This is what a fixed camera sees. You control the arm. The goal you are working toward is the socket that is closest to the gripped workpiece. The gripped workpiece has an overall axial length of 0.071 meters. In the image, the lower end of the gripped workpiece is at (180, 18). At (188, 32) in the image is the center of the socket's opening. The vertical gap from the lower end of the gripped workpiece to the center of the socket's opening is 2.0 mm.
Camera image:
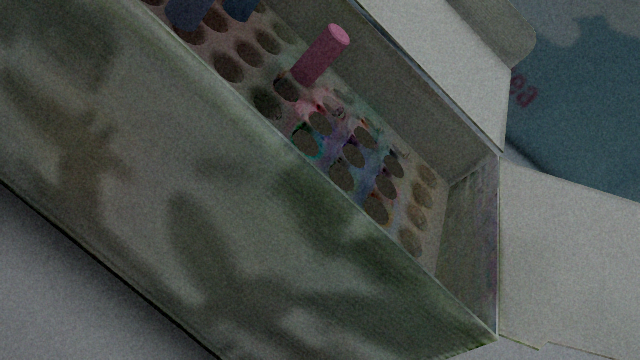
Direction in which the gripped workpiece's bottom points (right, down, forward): [-0.63, 0.52, 0.58]
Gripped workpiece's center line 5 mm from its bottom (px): (190, 3)
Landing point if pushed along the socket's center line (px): (177, 24)

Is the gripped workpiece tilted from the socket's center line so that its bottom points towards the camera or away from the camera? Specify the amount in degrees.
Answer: 0 degrees

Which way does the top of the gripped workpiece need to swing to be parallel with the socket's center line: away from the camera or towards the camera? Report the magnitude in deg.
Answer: 0 degrees

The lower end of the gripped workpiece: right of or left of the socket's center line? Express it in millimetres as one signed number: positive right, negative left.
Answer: -3.2

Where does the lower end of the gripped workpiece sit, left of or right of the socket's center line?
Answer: Left
